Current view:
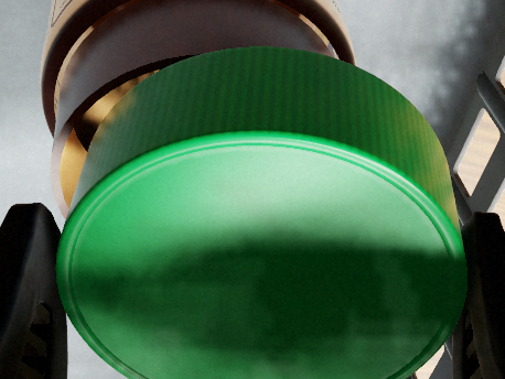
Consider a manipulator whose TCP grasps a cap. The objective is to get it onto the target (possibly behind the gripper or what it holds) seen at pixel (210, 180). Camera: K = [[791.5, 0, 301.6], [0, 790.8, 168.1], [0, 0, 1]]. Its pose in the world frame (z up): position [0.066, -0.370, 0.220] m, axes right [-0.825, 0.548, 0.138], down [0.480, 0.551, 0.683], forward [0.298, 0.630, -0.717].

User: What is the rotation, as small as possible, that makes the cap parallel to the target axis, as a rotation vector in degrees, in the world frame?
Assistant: [-9, -4, 0]
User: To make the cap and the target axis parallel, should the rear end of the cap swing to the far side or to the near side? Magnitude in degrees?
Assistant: far side, 5°
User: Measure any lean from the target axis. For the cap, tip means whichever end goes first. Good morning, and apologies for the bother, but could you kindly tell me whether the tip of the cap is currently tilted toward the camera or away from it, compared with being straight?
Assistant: Away
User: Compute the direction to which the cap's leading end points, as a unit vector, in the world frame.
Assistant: [-0.07, 0.15, -0.99]
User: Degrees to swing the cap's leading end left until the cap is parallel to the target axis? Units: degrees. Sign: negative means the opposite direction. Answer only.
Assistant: +8
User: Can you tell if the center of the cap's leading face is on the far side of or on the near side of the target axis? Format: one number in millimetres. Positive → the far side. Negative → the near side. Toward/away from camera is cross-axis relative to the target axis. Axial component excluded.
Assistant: +0.4
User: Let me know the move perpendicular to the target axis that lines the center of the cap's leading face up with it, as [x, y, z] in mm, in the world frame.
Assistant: [8.4, -5.8, 0.0]
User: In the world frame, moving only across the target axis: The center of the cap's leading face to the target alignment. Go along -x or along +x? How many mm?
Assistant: +x, 8.4 mm
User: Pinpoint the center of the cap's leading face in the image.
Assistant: (267, 205)
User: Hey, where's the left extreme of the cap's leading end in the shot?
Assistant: (87, 209)
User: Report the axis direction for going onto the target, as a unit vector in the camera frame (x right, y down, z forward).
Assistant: [-0.14, -0.68, 0.72]
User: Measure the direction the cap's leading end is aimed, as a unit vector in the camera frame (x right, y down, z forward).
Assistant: [0.01, -0.62, 0.78]
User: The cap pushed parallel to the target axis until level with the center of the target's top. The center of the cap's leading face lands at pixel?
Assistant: (263, 176)
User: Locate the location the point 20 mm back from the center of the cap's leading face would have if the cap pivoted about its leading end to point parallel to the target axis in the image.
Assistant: (280, 290)
